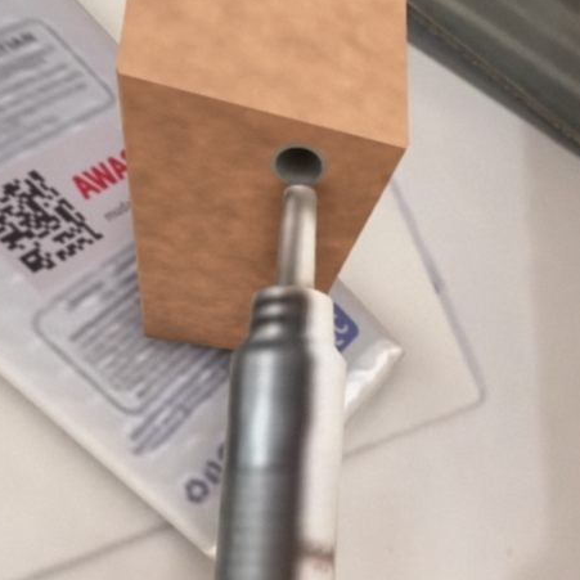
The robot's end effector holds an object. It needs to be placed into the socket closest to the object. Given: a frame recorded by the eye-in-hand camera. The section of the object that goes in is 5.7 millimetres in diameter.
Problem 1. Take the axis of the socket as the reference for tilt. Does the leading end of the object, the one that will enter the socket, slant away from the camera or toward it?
toward

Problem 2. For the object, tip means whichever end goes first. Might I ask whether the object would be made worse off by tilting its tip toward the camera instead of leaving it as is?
Yes

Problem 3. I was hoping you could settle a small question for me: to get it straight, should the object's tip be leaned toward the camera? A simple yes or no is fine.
No

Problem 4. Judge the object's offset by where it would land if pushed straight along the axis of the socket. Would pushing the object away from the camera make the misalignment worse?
Yes

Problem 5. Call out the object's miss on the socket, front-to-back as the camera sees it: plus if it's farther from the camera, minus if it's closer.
+4.5 mm

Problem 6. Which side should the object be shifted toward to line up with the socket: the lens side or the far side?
the lens side
